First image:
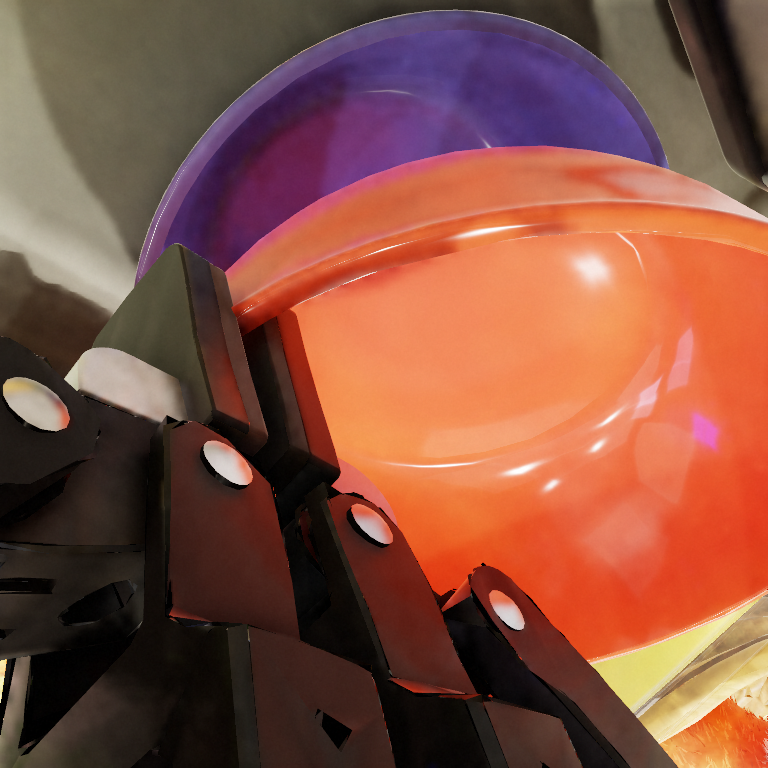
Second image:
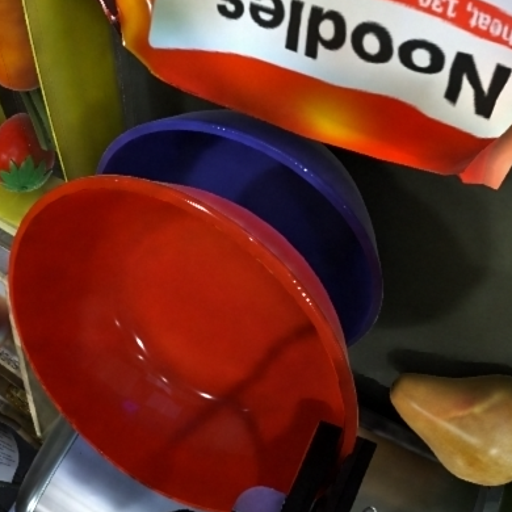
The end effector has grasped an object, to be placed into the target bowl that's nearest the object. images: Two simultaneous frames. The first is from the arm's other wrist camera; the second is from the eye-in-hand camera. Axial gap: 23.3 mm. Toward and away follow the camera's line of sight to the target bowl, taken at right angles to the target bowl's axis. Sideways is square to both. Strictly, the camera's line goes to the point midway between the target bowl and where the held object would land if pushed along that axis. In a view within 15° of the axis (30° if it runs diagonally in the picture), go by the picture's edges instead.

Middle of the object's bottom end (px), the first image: (463, 343)
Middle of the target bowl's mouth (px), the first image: (431, 325)
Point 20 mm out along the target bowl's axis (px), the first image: (465, 364)
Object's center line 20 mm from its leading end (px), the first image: (479, 414)
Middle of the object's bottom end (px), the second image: (212, 314)
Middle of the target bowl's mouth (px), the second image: (222, 263)
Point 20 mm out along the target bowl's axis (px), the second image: (200, 297)
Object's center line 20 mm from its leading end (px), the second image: (187, 340)
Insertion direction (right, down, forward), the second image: [0.46, -0.67, 0.58]
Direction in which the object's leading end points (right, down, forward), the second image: [0.46, -0.37, 0.80]
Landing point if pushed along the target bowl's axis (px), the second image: (236, 275)
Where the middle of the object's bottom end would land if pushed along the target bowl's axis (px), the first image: (423, 298)
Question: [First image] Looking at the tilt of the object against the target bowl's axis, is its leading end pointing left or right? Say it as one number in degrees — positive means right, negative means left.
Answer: 21
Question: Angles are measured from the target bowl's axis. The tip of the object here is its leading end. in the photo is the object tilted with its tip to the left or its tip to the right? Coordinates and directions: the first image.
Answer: right
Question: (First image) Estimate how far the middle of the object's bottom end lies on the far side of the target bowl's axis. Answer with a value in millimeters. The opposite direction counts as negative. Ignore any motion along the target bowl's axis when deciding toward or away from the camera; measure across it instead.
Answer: -7.6
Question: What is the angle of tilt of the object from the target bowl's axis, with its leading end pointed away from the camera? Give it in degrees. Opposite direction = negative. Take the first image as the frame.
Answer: -5
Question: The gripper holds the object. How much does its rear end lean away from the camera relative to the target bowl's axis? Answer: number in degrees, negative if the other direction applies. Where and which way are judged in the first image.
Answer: 5
